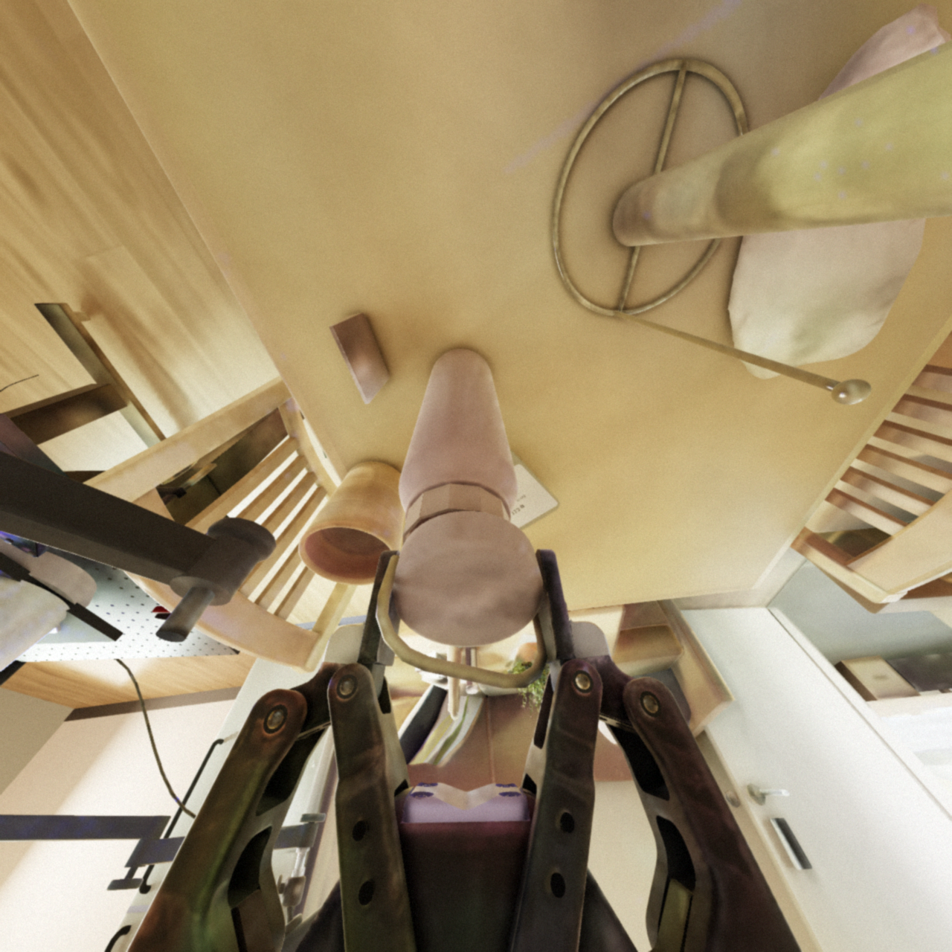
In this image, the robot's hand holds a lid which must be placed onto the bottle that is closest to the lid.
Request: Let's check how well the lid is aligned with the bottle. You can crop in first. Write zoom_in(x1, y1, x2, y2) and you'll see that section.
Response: zoom_in(260, 380, 620, 740)
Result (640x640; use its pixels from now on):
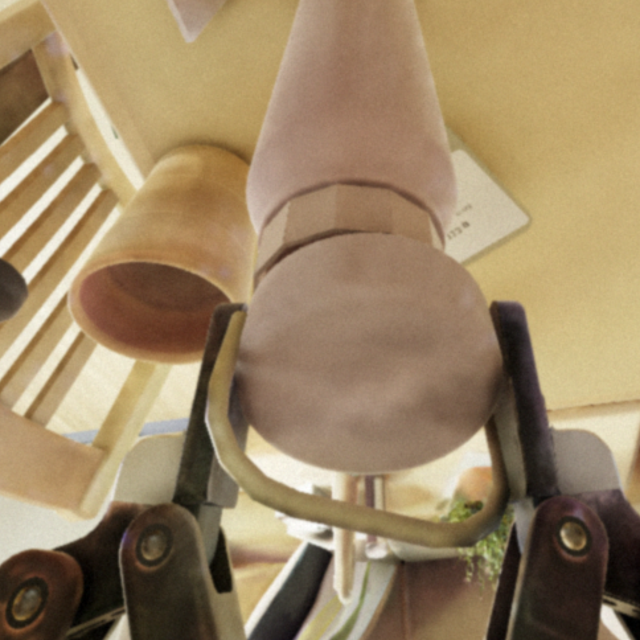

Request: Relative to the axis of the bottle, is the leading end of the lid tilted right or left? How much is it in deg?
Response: 1 degree right

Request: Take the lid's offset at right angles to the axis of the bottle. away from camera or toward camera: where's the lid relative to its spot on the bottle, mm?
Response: toward camera, 2.8 mm

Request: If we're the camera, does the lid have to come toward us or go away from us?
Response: away from us

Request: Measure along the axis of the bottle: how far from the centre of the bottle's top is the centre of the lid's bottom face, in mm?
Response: 11.5 mm

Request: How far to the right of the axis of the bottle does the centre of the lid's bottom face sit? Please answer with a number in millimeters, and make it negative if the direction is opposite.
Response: 4.7

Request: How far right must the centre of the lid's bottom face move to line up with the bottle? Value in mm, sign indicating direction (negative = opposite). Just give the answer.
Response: -4.7

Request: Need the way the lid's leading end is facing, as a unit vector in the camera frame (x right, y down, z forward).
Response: [-0.02, -0.47, 0.88]

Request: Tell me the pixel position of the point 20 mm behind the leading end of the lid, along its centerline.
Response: (368, 400)

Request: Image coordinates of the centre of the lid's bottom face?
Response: (369, 330)

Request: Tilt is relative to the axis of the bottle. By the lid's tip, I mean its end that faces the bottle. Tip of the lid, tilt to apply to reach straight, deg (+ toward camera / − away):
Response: 9°

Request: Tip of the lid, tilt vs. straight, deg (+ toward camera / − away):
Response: -9°

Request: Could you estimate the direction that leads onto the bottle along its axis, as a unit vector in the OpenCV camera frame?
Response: [-0.03, -0.60, 0.80]

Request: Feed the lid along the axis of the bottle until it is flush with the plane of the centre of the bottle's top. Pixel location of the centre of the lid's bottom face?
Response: (368, 293)

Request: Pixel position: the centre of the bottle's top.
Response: (351, 300)
